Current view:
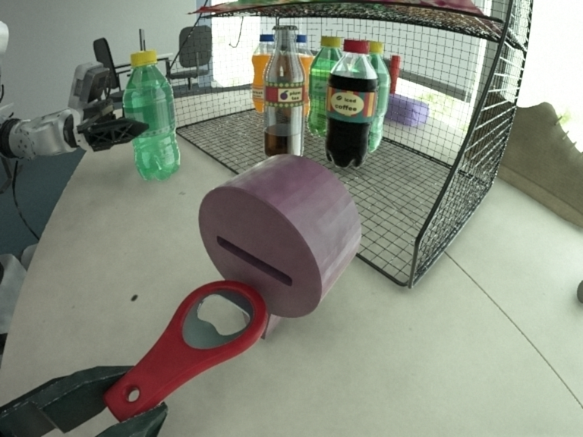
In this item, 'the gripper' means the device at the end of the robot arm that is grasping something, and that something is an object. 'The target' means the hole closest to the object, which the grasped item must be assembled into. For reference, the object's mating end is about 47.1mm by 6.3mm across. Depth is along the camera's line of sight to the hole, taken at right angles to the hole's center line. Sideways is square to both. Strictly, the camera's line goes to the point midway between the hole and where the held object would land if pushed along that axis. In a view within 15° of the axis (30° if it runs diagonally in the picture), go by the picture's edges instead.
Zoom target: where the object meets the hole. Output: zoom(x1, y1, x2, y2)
zoom(100, 147, 390, 437)
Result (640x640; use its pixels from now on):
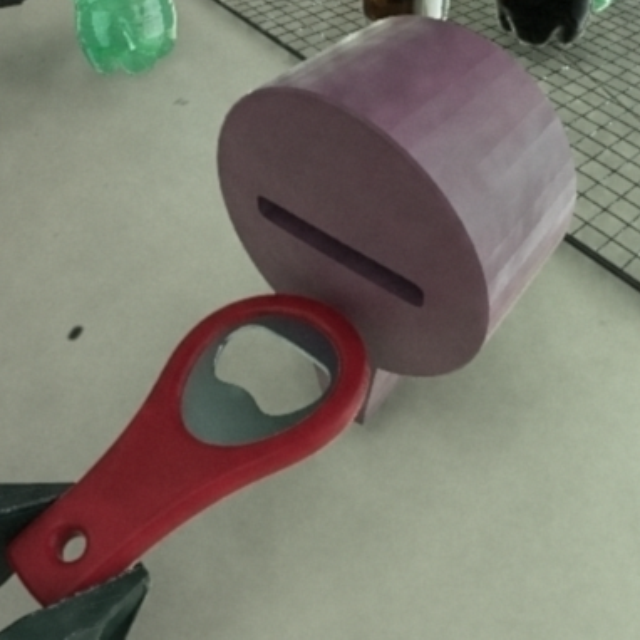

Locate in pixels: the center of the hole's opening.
(333, 248)

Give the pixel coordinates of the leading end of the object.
(332, 310)

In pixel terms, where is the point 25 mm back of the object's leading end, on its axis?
(262, 376)

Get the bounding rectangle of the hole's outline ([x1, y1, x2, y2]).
[258, 195, 424, 307]

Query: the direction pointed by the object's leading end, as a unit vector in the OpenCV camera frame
[0.57, -0.49, 0.66]

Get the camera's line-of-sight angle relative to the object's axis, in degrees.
64

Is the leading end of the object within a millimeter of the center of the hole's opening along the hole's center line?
yes

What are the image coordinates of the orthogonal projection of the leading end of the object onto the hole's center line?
(331, 250)

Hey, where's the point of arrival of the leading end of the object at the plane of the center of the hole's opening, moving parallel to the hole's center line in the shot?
(334, 308)

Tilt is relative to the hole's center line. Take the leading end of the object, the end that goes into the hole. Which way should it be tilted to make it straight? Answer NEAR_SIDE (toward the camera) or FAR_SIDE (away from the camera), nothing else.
FAR_SIDE

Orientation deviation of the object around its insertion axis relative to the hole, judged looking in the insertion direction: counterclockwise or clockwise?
counterclockwise

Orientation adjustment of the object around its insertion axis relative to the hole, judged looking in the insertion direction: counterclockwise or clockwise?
clockwise

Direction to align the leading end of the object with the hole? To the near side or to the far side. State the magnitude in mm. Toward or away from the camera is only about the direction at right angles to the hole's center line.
19 mm to the near side

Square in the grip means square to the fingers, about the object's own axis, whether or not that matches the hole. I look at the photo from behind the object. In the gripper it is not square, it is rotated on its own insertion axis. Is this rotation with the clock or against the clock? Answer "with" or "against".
against

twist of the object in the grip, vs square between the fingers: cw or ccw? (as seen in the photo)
ccw
